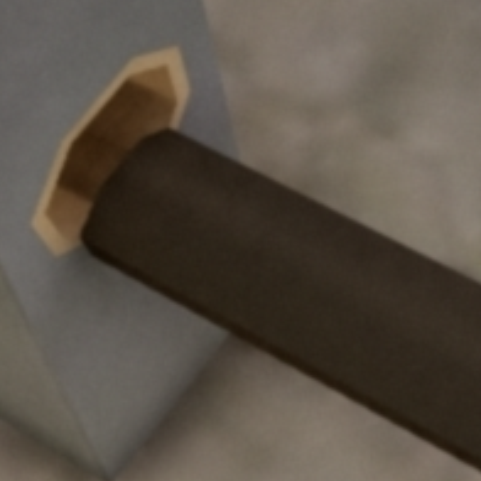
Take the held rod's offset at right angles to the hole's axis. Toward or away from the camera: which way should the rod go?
Toward the camera
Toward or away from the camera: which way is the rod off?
Away from the camera
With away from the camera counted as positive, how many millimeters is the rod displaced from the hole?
4.6 mm
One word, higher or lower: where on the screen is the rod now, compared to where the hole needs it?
lower
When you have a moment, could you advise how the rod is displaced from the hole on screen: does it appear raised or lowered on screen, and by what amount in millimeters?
Lowered, 1.9 mm
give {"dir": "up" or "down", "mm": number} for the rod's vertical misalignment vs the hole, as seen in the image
{"dir": "down", "mm": 1.9}
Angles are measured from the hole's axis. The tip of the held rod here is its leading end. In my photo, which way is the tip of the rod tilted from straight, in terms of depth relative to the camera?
Toward the camera
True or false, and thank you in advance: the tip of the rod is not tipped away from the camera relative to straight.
True
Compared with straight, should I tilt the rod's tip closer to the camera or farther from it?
Farther from the camera.
